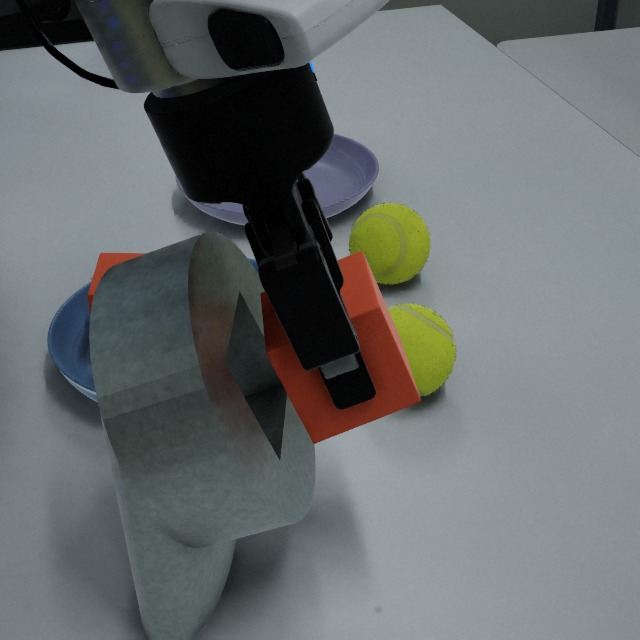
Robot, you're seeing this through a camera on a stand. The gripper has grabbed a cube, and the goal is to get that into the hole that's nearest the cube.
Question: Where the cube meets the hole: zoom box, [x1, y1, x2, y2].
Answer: [140, 140, 480, 480]
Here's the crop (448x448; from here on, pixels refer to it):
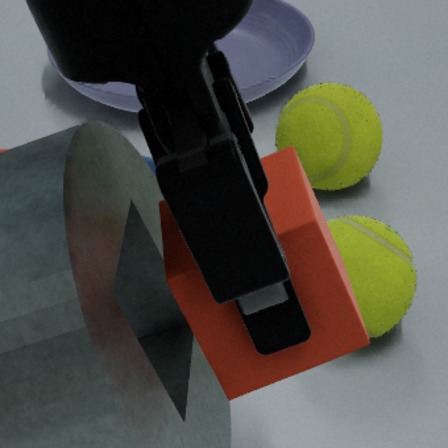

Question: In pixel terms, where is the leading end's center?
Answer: (192, 299)

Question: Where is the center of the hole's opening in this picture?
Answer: (157, 308)

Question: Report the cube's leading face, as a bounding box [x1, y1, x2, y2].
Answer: [157, 201, 228, 402]

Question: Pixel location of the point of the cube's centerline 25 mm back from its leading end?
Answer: (250, 276)

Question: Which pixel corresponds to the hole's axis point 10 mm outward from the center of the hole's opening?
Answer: (180, 301)

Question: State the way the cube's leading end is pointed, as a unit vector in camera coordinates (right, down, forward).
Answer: [-0.92, 0.37, 0.11]

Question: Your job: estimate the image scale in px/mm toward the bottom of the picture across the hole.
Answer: 2.5

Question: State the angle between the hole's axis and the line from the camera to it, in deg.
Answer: 72.1°

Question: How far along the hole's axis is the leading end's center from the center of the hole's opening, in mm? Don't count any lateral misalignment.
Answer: 15.3 mm

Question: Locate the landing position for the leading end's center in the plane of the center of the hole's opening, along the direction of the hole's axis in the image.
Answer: (157, 310)

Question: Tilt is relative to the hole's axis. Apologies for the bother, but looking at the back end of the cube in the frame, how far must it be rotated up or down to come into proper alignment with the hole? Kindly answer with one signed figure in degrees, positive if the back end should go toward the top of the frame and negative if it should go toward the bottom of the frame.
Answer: -4.4°

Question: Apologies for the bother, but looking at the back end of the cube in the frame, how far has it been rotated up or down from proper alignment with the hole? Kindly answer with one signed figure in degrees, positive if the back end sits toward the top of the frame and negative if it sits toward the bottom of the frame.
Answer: +4.4°

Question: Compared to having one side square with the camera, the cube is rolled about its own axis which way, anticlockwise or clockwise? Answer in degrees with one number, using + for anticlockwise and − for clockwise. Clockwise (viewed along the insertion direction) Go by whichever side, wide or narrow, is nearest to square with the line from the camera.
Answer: +31.4

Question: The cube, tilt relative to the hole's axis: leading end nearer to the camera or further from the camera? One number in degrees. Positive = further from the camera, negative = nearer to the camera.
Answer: -7.0
